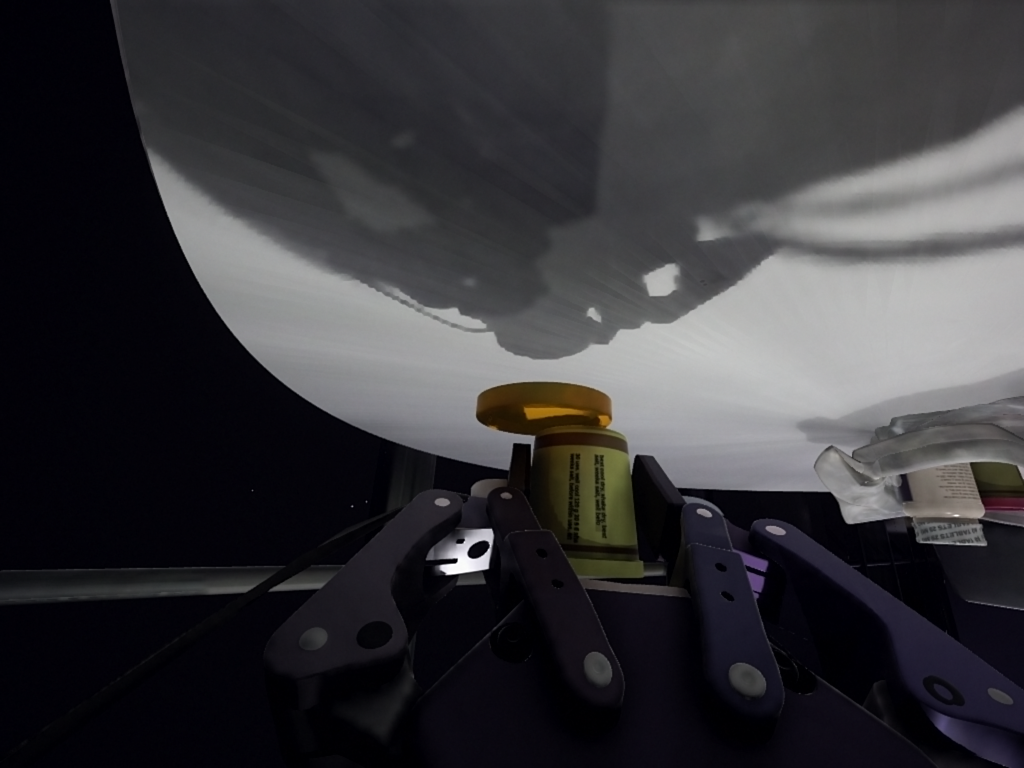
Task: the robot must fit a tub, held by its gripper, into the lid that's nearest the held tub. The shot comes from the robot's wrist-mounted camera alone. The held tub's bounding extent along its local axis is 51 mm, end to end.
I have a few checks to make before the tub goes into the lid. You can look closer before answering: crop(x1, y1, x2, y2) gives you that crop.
crop(360, 340, 690, 670)
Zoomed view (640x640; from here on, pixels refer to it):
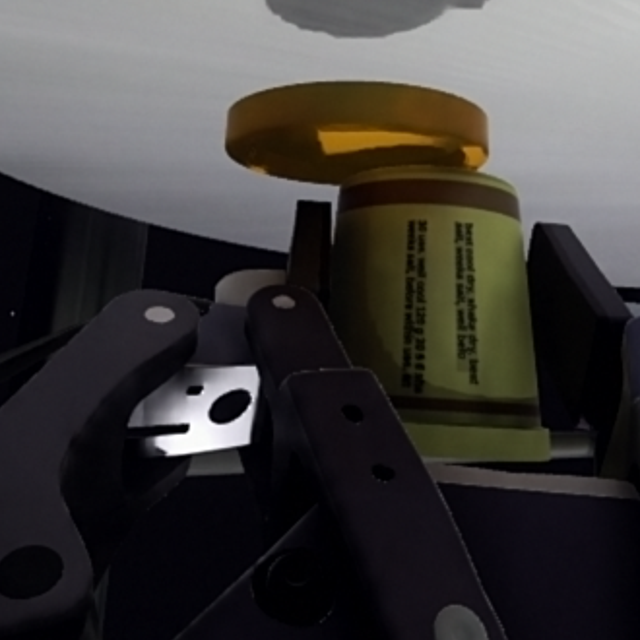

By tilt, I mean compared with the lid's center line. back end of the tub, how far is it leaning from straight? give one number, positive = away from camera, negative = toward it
-2°

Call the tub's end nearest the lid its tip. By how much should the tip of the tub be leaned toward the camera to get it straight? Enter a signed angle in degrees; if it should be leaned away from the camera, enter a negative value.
2°

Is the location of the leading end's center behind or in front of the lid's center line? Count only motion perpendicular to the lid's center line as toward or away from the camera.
Behind

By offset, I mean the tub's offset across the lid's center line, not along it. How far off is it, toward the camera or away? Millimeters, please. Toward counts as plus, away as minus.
-19 mm
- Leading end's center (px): (427, 187)
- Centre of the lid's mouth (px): (355, 159)
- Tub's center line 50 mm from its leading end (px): (425, 443)
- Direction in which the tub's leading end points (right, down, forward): [0.07, -0.93, 0.36]

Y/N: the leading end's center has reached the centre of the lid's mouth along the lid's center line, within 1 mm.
Yes
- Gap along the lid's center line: 1 mm
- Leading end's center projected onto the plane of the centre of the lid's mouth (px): (427, 183)
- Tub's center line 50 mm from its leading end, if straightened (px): (427, 442)
